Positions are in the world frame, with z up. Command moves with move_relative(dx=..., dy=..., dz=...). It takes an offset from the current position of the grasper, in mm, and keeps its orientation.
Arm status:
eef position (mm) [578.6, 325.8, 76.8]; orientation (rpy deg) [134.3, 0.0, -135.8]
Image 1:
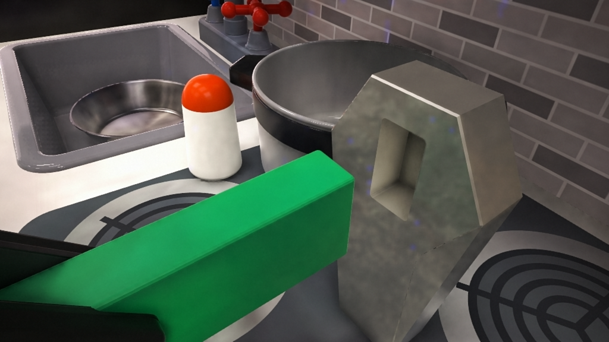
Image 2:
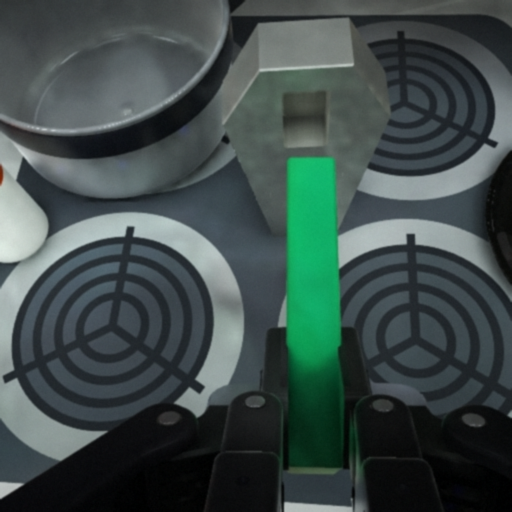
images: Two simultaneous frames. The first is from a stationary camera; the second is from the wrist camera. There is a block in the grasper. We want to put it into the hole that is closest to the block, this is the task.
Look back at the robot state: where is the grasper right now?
[578.6, 325.8, 76.8]
